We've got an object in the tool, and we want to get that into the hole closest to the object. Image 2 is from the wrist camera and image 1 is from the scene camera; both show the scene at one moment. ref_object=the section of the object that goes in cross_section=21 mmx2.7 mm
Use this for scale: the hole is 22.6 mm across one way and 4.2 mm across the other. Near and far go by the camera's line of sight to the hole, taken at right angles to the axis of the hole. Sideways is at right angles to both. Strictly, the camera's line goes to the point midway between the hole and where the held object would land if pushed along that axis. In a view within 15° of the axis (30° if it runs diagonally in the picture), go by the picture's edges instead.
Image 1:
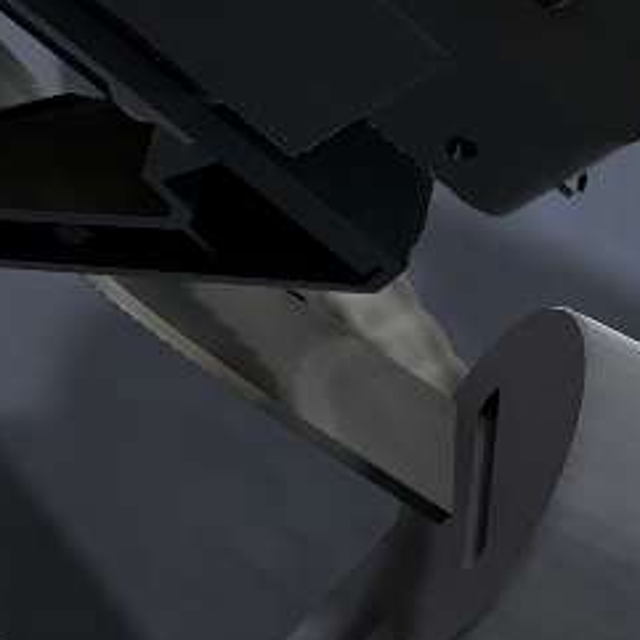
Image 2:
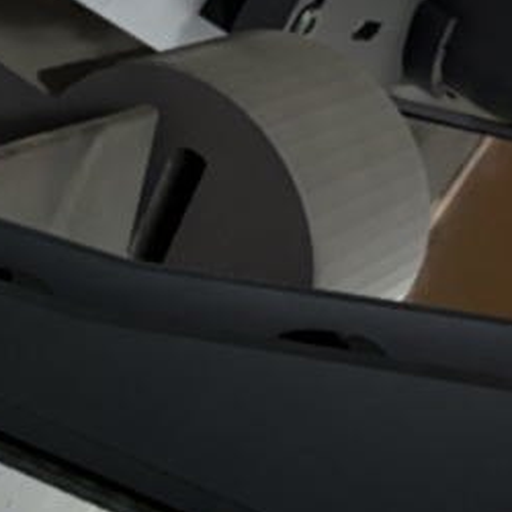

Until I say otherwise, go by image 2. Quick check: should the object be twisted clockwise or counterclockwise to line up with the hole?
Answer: clockwise
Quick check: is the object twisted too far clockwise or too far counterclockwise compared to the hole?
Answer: counterclockwise
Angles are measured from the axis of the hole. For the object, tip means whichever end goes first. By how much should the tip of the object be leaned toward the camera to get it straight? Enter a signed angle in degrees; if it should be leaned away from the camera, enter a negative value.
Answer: 4°
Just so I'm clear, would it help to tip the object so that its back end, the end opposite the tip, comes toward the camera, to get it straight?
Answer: No
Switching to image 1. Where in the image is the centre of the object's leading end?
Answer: (452, 465)
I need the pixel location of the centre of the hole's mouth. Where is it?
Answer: (481, 477)
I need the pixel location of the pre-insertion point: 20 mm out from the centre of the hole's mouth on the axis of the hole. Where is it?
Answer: (310, 397)
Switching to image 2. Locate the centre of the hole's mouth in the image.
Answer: (154, 235)
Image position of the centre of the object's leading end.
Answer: (133, 194)
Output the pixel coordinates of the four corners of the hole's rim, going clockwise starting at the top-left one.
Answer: (177, 139), (209, 161), (132, 329), (104, 304)
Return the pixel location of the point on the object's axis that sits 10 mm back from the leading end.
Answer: (84, 214)
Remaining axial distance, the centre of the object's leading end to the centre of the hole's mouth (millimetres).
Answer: 2 mm
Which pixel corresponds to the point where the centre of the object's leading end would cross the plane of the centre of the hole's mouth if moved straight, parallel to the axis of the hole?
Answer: (141, 191)
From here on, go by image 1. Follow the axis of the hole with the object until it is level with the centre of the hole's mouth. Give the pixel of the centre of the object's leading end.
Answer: (465, 471)
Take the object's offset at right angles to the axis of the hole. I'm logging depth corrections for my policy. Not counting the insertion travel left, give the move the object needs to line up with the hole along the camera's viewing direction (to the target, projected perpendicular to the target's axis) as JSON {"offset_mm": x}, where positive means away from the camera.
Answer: {"offset_mm": -5}
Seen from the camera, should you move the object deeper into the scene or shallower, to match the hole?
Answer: Shallower
